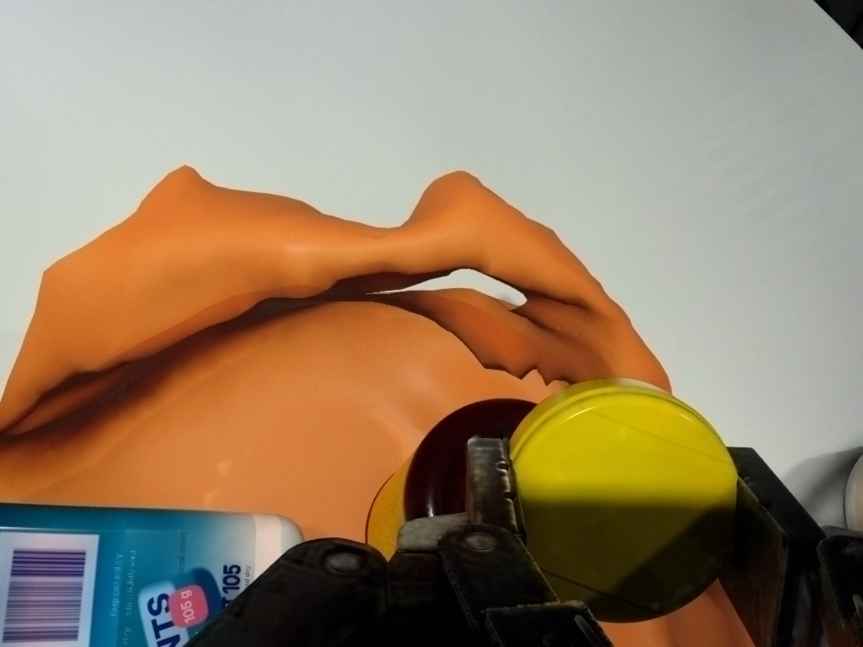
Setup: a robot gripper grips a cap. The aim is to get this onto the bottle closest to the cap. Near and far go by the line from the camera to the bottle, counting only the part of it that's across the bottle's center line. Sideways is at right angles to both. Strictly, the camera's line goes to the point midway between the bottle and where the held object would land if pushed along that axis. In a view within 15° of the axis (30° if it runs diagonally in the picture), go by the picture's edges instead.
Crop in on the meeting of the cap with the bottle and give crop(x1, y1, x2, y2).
crop(370, 267, 750, 647)
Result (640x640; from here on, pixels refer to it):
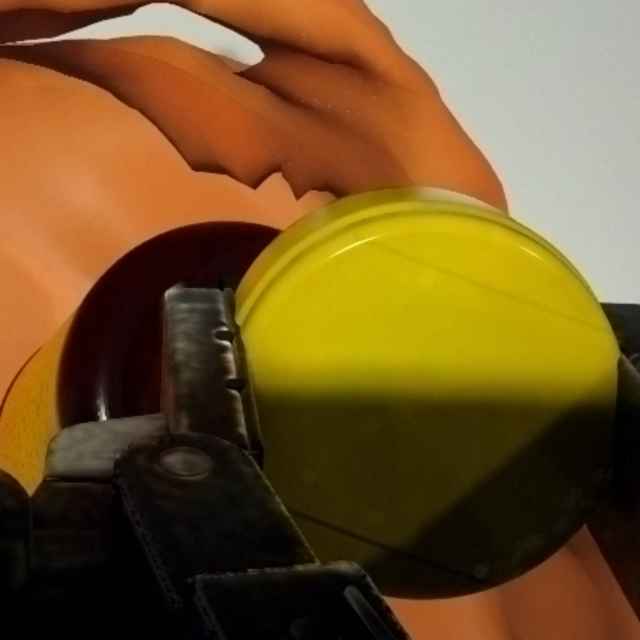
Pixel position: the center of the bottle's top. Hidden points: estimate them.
(295, 368)
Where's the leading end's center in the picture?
(402, 367)
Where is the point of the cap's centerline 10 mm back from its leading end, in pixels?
(419, 398)
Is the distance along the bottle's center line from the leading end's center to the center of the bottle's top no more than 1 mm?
no
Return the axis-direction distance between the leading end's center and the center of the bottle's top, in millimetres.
22.1
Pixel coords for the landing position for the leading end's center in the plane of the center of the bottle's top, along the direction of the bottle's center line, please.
(335, 396)
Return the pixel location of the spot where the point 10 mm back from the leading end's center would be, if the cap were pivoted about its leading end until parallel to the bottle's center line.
(438, 351)
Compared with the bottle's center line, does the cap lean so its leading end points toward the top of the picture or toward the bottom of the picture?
up
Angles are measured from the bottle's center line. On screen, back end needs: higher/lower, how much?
Higher, 19°
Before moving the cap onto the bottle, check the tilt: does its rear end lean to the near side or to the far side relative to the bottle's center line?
near side
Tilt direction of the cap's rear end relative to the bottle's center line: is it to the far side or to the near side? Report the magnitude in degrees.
23 deg to the near side
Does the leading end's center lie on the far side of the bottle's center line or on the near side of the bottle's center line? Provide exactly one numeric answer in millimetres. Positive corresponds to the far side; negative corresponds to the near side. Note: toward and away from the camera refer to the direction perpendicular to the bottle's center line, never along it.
3.2
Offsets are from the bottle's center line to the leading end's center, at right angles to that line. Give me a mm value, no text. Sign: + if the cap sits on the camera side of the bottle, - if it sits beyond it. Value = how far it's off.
-3.2
